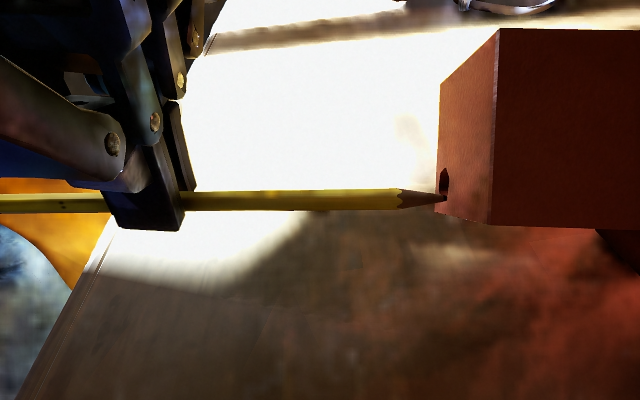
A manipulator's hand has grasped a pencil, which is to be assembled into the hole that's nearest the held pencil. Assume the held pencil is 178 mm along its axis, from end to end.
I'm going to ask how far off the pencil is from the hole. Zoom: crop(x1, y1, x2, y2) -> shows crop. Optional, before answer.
crop(380, 150, 500, 270)
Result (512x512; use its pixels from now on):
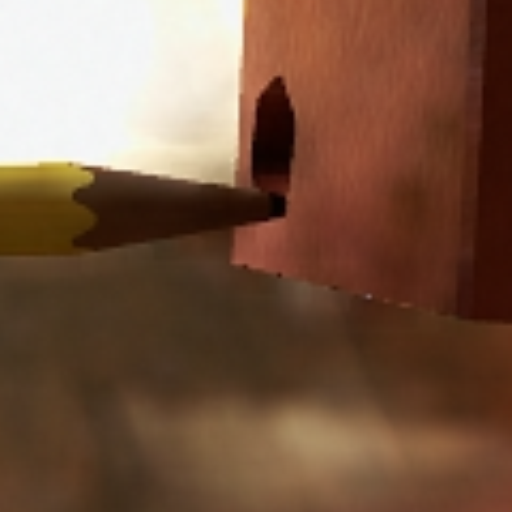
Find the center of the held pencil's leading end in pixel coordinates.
[288, 206]
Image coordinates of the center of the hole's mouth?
[271, 146]
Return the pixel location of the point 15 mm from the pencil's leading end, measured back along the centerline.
[93, 208]
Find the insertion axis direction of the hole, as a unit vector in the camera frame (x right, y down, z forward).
[1.00, 0.03, -0.03]
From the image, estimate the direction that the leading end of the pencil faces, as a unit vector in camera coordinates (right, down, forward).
[1.00, -0.01, -0.09]
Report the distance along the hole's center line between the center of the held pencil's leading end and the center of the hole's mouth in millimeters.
1 mm
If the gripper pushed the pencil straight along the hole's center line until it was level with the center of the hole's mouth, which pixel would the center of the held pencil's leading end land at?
[303, 206]
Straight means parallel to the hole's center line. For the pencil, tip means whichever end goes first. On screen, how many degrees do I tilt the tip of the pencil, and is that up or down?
3°, down
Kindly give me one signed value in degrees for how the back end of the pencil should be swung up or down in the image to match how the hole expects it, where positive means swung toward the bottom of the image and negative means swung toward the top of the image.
-3°
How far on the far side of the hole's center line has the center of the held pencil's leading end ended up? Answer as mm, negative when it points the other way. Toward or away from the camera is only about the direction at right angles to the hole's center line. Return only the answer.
-9
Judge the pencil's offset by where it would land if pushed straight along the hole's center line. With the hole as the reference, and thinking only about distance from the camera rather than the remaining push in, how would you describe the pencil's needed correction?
Further from the camera
